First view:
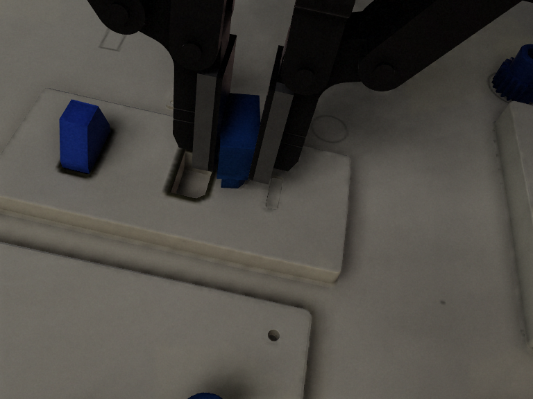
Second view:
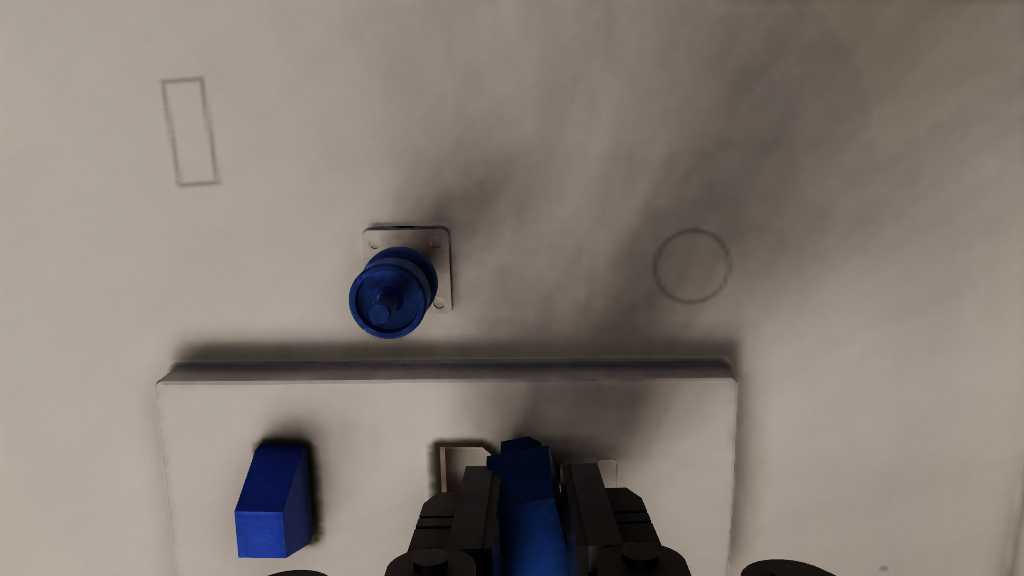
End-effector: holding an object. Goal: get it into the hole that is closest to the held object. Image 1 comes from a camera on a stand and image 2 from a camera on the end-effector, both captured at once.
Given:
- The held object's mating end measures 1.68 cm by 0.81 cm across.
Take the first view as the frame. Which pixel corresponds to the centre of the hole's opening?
(193, 173)
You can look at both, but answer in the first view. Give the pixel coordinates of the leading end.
(232, 167)
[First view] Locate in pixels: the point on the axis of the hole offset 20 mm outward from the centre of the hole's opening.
(196, 133)
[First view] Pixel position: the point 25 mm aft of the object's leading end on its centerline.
(240, 122)
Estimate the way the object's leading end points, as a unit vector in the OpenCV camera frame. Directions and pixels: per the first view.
[-0.15, 0.50, 0.86]
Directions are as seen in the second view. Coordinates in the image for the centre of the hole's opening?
(468, 492)
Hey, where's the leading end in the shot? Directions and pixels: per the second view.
(528, 473)
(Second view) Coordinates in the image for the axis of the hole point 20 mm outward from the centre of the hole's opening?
(460, 545)
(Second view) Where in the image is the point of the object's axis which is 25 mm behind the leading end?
(531, 552)
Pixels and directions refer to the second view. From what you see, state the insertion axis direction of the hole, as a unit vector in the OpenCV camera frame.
[0.01, -0.23, 0.97]
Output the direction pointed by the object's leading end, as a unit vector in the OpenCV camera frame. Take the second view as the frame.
[0.00, -0.33, 0.94]
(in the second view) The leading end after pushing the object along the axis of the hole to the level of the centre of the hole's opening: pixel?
(528, 469)
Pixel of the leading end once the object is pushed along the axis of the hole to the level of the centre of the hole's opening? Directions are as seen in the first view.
(232, 170)
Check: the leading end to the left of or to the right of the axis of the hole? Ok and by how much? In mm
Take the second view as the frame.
right, 12 mm
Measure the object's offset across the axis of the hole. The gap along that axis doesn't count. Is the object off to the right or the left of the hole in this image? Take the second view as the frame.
The right
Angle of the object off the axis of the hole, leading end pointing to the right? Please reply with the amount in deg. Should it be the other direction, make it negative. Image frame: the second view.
-1
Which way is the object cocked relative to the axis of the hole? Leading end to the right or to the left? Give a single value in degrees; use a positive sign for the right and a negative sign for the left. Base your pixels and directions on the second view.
-1
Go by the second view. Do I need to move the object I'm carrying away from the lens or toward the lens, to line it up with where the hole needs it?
I need to move it away from the lens.
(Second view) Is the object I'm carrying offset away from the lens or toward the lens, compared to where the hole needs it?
It's offset toward the lens.
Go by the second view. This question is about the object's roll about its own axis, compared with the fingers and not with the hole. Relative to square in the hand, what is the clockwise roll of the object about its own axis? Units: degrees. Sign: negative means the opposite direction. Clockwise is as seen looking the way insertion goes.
-11
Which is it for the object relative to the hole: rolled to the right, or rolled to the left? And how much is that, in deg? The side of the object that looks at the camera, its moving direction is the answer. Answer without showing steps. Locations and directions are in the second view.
left, 12°
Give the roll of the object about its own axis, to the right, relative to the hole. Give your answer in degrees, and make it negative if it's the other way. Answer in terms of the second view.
-12
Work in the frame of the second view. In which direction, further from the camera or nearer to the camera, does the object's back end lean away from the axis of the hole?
further
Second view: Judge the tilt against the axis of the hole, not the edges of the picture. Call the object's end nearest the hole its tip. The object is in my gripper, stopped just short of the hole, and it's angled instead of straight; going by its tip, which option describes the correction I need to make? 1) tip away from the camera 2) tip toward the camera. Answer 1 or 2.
1
